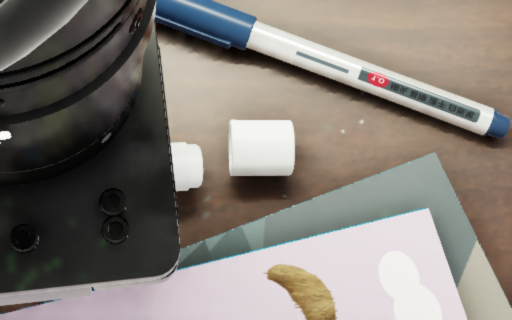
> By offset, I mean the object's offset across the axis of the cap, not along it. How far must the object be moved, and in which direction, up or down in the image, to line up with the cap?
6 mm up

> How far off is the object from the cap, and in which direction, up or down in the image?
6 mm down

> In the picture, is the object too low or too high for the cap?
It's too low in the picture.

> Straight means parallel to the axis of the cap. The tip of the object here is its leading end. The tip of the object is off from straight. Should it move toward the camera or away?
toward

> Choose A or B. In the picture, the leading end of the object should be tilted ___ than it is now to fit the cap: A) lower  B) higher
A
